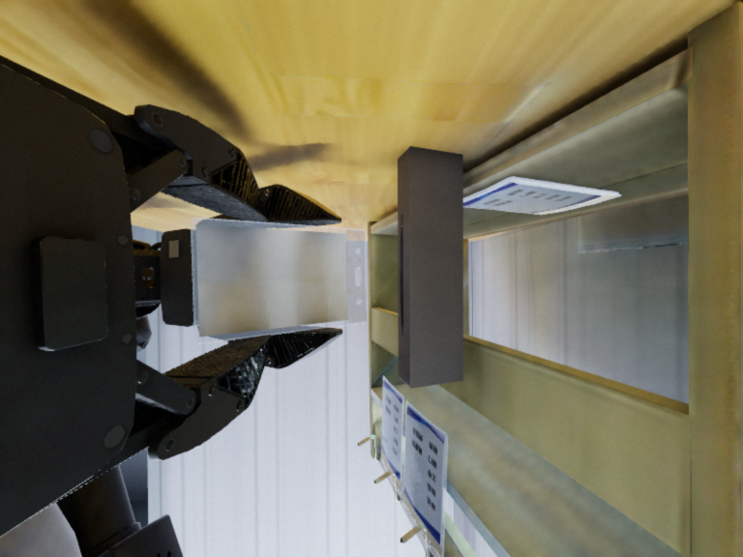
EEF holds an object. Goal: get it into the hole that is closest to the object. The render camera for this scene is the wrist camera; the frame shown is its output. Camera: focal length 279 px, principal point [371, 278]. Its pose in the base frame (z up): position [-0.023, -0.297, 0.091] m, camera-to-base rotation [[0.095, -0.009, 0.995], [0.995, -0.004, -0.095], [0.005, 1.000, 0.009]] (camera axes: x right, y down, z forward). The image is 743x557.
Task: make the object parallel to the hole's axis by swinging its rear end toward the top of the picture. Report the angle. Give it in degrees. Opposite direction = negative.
1.1
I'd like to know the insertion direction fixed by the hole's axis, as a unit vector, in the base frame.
[0.41, 0.91, 0.00]
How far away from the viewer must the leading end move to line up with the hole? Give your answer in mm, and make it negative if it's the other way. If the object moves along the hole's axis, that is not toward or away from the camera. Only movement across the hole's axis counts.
-22
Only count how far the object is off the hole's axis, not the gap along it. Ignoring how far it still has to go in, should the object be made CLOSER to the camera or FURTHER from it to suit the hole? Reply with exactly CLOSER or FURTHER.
CLOSER
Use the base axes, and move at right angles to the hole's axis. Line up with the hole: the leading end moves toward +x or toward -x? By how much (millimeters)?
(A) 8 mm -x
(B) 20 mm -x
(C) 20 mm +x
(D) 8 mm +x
B
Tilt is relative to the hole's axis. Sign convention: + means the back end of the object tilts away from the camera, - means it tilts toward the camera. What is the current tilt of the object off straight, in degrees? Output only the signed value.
-12.4
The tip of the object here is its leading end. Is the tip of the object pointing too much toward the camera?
No
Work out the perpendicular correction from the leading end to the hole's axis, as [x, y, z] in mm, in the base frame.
[-19.7, 8.8, -0.7]
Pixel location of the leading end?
[366, 276]
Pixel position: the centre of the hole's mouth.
[401, 275]
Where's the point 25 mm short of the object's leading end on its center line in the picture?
[337, 277]
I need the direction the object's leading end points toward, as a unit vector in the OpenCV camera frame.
[0.86, -0.03, 0.51]
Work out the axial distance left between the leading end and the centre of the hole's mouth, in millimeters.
21
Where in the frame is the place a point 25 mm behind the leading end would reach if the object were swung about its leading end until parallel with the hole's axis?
[335, 276]
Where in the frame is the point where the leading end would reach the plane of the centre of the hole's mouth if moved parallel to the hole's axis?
[390, 276]
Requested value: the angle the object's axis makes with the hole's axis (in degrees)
12.4
